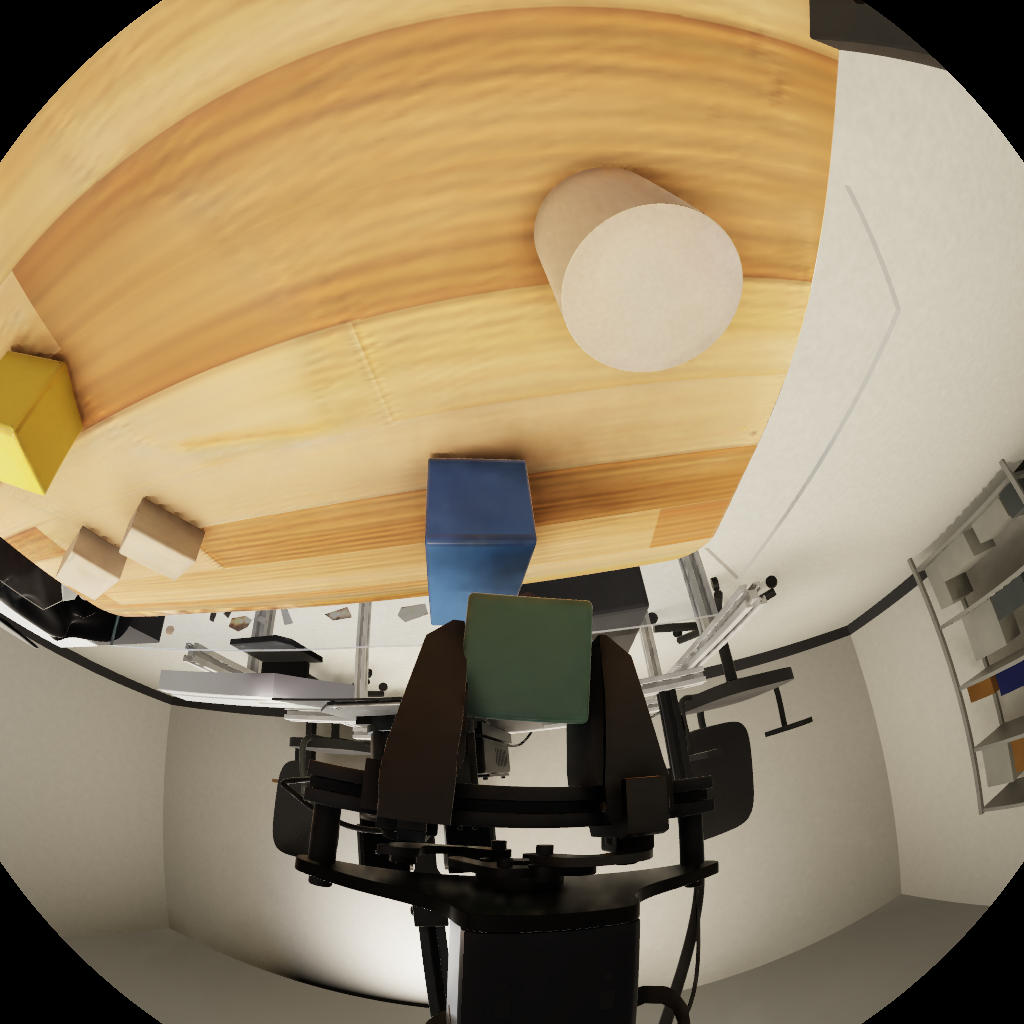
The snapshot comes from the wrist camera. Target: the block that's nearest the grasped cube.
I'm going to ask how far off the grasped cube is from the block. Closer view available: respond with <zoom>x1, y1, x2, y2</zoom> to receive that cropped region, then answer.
<zoom>260, 360, 700, 800</zoom>
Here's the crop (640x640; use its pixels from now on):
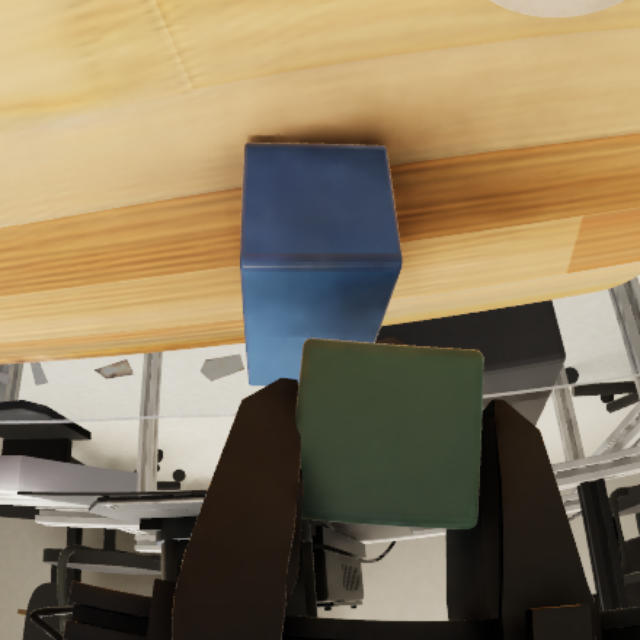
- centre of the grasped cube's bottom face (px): [389, 360]
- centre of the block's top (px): [311, 338]
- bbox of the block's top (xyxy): [238, 265, 405, 388]
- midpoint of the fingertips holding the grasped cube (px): [382, 425]
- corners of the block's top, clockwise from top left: [238, 265], [405, 265], [360, 386], [248, 388]
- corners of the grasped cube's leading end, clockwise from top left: [303, 334], [485, 348], [457, 379], [313, 369]
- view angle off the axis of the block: 65 degrees
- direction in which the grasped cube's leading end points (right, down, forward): [0.08, -0.90, 0.42]
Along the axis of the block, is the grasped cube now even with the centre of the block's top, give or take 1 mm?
no
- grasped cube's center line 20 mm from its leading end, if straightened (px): [401, 463]
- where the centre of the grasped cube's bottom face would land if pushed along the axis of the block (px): [383, 304]
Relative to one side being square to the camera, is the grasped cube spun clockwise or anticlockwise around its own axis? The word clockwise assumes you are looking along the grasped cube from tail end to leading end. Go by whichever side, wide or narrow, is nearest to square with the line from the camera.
clockwise
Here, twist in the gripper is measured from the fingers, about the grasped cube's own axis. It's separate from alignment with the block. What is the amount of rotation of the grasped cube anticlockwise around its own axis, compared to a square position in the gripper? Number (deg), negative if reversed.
7
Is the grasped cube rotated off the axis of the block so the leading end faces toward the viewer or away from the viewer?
toward
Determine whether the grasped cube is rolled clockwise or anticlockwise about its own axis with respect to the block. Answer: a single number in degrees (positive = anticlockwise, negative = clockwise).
7
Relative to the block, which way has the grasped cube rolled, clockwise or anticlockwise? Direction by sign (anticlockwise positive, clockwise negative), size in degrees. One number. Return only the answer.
7
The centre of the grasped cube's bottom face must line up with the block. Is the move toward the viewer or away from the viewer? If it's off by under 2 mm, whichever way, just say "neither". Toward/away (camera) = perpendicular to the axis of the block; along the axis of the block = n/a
away
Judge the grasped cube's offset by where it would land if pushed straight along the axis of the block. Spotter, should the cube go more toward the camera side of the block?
No
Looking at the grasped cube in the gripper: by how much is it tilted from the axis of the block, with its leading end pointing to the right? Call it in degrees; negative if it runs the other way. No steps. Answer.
9
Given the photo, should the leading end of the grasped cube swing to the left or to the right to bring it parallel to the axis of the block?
left
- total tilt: 14 degrees
